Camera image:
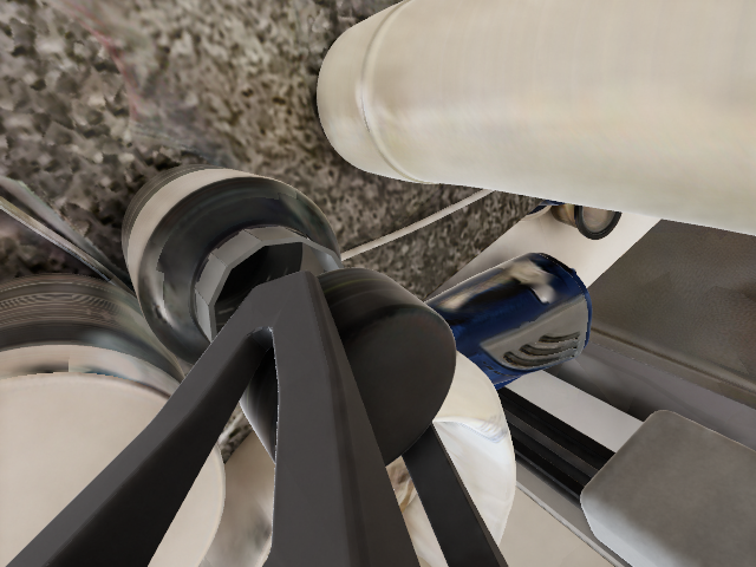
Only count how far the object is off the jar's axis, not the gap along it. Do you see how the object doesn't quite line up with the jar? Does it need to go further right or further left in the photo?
It needs to go further left.
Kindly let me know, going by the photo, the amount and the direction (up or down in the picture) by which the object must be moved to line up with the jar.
Up, 5.0 mm
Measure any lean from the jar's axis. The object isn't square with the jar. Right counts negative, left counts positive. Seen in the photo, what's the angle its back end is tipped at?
-4°
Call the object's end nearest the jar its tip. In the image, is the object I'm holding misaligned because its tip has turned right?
No
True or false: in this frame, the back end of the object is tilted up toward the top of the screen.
False
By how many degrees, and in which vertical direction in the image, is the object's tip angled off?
12° up
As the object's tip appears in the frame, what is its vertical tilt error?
Tip tilted up
